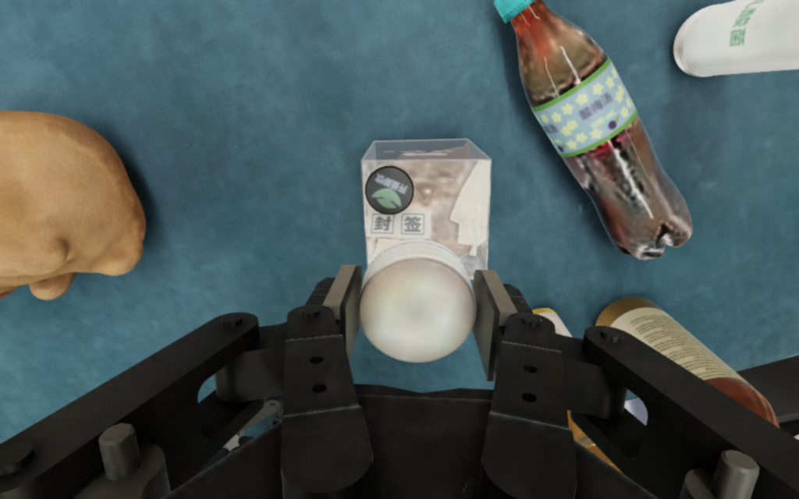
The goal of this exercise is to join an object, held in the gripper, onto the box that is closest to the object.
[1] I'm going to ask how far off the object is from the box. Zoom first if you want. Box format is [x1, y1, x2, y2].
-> [250, 80, 600, 430]
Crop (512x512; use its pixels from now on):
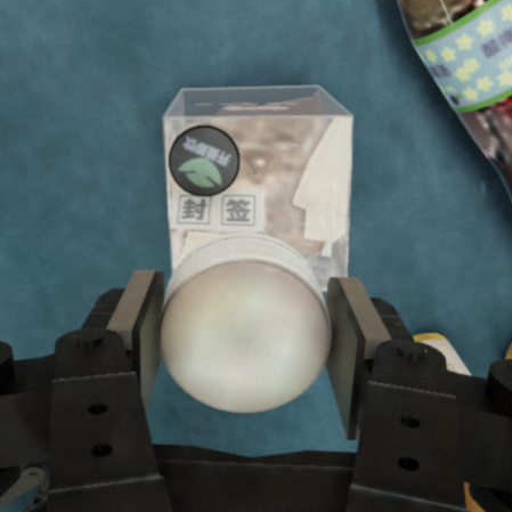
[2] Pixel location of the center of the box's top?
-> (258, 208)
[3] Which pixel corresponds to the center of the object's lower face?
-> (243, 306)
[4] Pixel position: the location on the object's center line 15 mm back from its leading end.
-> (244, 333)
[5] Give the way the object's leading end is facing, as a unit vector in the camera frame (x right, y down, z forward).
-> [0.02, -0.33, 0.94]
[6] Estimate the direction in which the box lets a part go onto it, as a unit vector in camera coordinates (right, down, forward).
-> [0.01, -0.35, 0.94]
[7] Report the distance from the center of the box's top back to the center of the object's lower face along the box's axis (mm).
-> 119.6 mm
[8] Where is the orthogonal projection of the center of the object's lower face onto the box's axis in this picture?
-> (279, 340)
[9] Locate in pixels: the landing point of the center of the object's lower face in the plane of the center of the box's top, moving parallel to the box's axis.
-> (237, 187)
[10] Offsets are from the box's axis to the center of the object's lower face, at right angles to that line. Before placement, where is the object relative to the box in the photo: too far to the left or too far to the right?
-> It's too far to the left.
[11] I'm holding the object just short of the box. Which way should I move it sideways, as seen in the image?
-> Right.
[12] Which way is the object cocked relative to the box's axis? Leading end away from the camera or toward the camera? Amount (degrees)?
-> Away, 1°
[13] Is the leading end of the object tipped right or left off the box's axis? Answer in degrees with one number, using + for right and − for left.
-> 0
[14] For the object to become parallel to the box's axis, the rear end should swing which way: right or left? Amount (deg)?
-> 0°
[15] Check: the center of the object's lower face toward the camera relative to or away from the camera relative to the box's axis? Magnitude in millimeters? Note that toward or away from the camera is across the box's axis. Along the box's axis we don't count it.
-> Toward, 10.8 mm
